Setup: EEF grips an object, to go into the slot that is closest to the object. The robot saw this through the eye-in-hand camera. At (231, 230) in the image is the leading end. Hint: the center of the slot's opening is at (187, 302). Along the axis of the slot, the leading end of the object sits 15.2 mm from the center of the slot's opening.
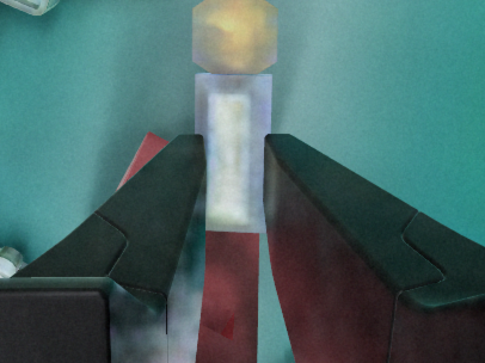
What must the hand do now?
Swing the object's rear end 28° right, pivoting on its leading end. Then push it straight in.
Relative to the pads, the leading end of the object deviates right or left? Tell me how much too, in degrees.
0°
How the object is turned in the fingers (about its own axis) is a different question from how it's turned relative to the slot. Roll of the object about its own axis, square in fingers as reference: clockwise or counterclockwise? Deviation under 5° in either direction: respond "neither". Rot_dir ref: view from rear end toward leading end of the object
Clockwise
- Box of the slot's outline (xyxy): [136, 265, 234, 340]
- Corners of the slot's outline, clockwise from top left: (144, 265), (234, 313), (232, 340), (136, 289)
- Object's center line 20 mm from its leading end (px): (232, 109)
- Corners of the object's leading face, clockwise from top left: (195, 226), (268, 230), (268, 233), (194, 230)
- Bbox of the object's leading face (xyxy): [194, 226, 268, 233]
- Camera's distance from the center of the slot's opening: 12.2 cm
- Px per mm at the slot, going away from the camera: 3.4
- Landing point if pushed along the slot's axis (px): (188, 302)
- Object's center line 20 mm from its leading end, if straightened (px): (293, 128)
